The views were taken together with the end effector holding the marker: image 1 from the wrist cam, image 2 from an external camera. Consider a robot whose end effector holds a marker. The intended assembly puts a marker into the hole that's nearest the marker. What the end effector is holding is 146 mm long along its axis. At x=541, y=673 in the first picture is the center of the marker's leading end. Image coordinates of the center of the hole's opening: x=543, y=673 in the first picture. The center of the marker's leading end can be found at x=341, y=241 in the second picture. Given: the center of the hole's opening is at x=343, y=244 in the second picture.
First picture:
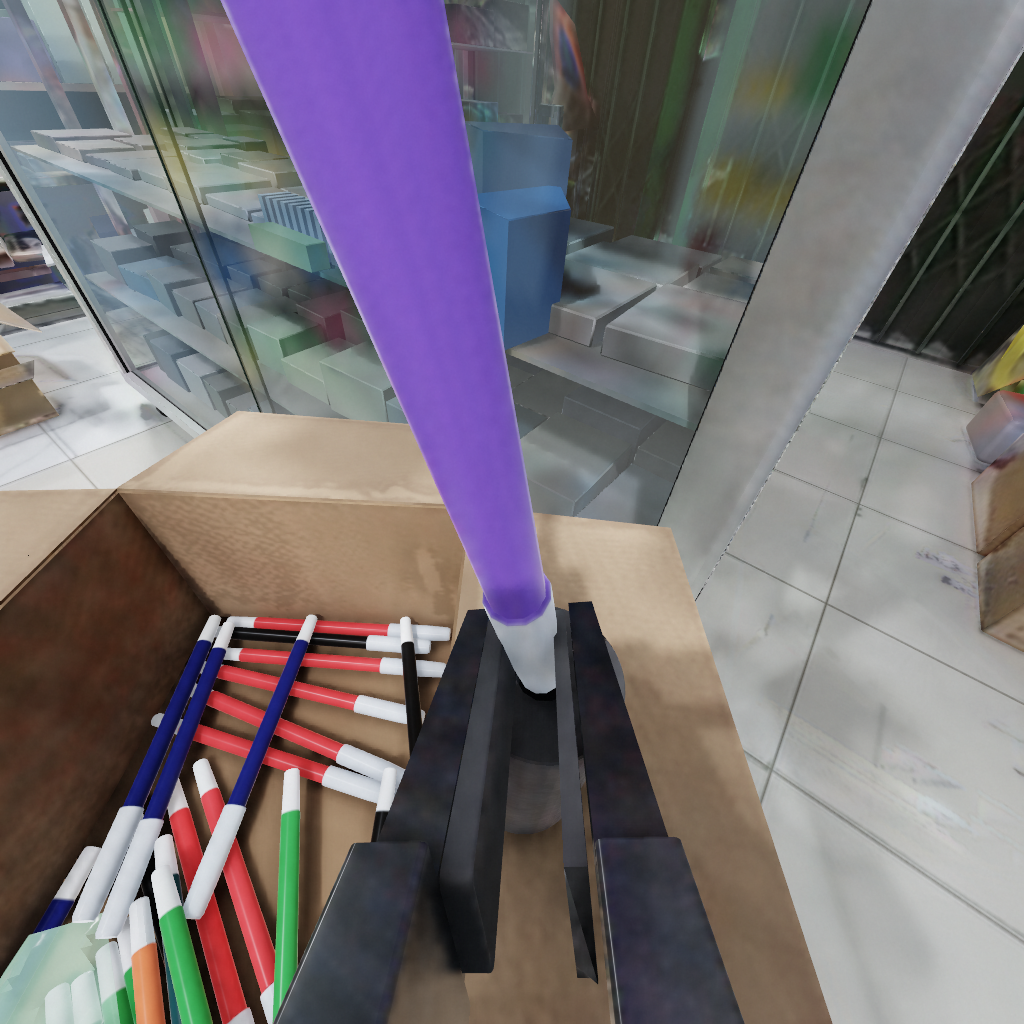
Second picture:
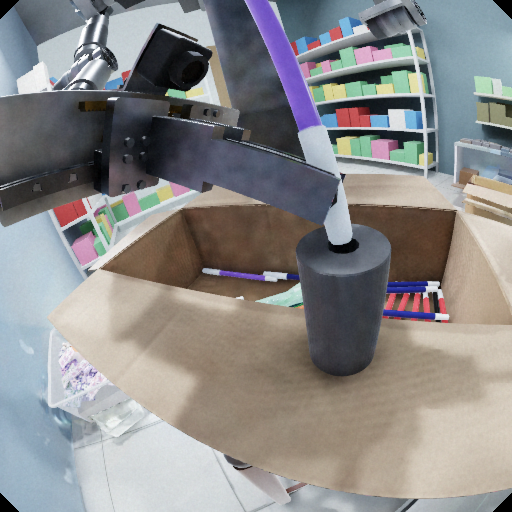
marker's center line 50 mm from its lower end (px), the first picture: x=505, y=555
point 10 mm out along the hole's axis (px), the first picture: x=548, y=650
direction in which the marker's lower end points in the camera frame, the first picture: [0.14, 0.57, 0.81]
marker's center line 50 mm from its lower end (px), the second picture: x=302, y=102
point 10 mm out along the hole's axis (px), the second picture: x=341, y=219
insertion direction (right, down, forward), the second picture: [0.22, 0.83, 0.51]
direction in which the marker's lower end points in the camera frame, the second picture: [0.30, 0.91, 0.27]
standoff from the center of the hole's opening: 1.1 mm
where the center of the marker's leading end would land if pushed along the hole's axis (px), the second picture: x=341, y=243
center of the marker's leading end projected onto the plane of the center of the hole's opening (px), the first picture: x=540, y=676
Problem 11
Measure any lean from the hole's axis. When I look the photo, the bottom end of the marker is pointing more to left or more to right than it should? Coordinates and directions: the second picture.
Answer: right
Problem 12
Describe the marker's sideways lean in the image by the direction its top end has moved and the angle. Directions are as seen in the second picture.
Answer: Left, 9°
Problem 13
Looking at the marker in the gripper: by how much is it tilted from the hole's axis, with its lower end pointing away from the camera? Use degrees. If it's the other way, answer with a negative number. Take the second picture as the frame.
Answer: -12
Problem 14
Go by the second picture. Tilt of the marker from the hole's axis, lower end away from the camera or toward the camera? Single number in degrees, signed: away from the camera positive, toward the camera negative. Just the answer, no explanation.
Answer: -12
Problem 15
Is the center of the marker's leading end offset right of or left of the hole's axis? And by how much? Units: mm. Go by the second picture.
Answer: left, 0.5 mm
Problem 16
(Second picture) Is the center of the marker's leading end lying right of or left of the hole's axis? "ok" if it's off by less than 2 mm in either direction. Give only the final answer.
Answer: ok
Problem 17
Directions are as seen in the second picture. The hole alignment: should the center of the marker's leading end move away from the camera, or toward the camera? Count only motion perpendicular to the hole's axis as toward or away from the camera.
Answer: toward
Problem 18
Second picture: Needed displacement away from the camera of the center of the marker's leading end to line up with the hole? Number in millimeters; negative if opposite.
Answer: -0.6
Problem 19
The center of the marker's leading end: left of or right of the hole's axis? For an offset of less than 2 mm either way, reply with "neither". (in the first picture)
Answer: neither
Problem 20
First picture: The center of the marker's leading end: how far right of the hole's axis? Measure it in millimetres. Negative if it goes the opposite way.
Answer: -0.4
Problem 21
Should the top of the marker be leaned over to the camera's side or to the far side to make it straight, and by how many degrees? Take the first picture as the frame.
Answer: To the far side, 13 degrees.
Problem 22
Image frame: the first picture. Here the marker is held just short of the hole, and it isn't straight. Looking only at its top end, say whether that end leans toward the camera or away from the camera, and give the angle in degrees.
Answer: Toward the camera, 13°
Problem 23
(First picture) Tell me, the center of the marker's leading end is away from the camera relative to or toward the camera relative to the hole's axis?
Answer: toward
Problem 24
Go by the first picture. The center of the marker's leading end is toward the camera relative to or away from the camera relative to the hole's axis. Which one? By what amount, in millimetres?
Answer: toward, 0.7 mm
